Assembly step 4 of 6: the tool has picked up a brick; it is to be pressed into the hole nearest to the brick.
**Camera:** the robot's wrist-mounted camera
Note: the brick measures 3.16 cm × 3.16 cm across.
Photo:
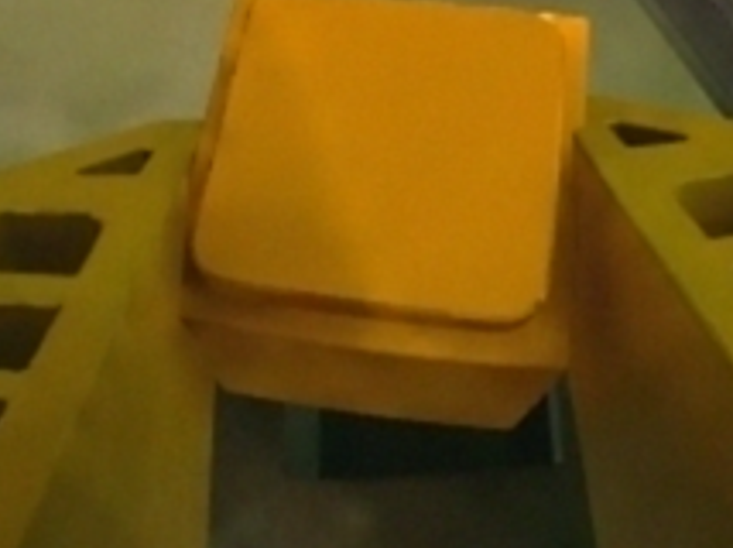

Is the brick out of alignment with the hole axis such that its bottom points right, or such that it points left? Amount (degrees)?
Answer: 4 degrees left
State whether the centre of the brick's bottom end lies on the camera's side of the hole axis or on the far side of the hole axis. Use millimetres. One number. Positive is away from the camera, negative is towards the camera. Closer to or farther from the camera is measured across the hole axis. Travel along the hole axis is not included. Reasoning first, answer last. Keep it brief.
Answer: Bottom at [388, 282], hole at [417, 351]
Gap along the axis ≈ 12.0 mm
Pushed straight in, it lands at [399, 316]
Its miss has a component of 38.8 px away from the camera
Scale that way ≈ 7.36 px/mm
Offset = 38.8 / 7.36 = 5.3 mm
Final answer: 5.3
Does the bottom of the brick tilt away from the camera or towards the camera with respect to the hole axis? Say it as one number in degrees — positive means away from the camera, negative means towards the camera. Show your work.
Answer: Bottom at [388, 282]
30 mm back along its center line: [388, 197]
If it were straight, that would be at [350, 164]
The difference has a component of 40.4 px towards the camera
At about 9.68 px/mm, that's 40.4 / 9.68 = 4.2 mm
Its top leans asin(4.2 / 30) = 8° that way, so its bottom points away from the camera
Final answer: 8
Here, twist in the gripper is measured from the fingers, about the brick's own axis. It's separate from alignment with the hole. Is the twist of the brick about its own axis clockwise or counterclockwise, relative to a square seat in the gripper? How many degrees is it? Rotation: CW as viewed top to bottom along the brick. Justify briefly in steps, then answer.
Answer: Across its bottom, its midline runs from [252, 262] to [527, 297]
Square in the fingers, that would run from [249, 287] to [526, 272]
So it's rolled about 11° clockwise
Final answer: 11 degrees clockwise
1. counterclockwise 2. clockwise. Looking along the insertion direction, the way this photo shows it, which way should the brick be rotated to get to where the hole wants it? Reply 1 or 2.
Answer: 1
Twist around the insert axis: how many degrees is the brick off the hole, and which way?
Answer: 10°, clockwise
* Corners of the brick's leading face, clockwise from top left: [278, 142], [538, 172], [512, 429], [224, 390]
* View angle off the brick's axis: 15 degrees
